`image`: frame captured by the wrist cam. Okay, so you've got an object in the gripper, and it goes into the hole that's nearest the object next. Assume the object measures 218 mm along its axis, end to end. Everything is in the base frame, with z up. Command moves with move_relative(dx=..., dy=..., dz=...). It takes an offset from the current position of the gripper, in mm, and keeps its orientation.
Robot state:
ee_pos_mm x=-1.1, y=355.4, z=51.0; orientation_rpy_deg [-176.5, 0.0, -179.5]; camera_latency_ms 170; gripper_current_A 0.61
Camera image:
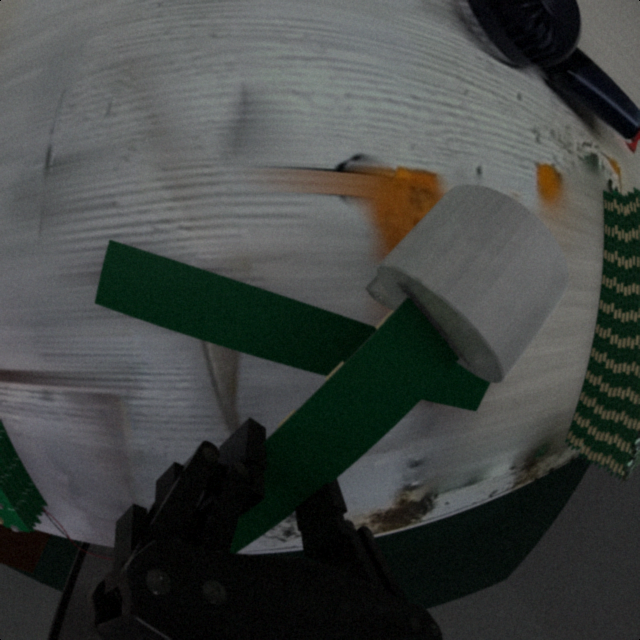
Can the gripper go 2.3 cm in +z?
move_relative(dx=0.0, dy=0.0, dz=23.0)
